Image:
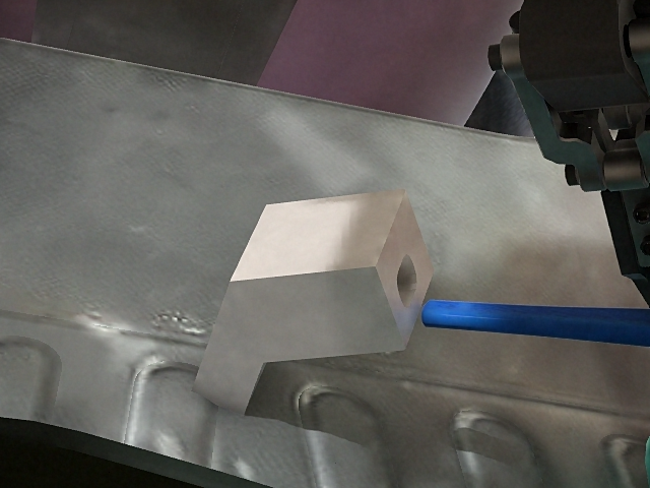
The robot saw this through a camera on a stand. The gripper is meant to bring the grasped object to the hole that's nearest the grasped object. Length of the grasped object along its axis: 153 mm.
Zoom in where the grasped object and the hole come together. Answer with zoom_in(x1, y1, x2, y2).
zoom_in(330, 220, 530, 420)
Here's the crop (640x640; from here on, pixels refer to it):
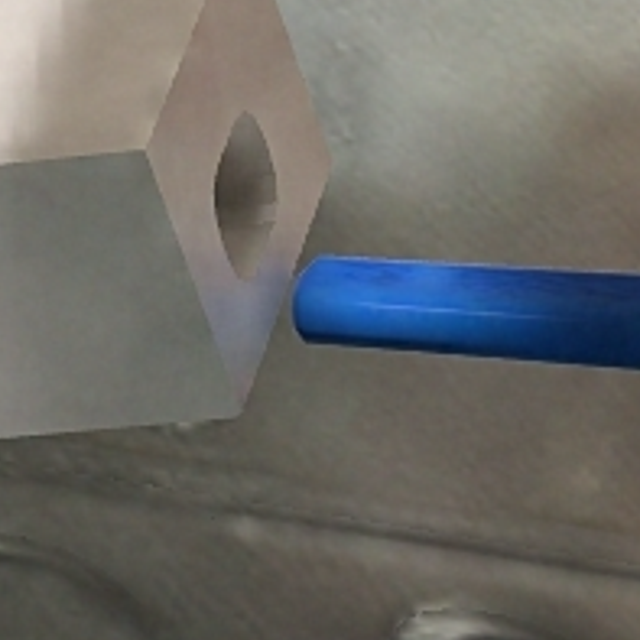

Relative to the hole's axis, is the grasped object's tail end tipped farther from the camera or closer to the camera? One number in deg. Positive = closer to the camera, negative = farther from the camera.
-7
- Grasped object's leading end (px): (297, 299)
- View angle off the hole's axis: 69°
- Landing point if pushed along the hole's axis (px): (290, 299)
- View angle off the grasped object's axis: 77°
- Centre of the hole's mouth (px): (245, 196)

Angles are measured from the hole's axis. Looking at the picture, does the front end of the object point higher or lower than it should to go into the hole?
higher

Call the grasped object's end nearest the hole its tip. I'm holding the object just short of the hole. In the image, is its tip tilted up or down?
Up
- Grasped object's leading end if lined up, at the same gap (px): (252, 195)

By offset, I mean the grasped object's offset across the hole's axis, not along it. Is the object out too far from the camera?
Yes

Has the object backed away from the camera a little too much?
Yes

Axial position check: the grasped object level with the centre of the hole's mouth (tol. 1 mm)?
Yes
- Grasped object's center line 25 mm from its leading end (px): (577, 315)
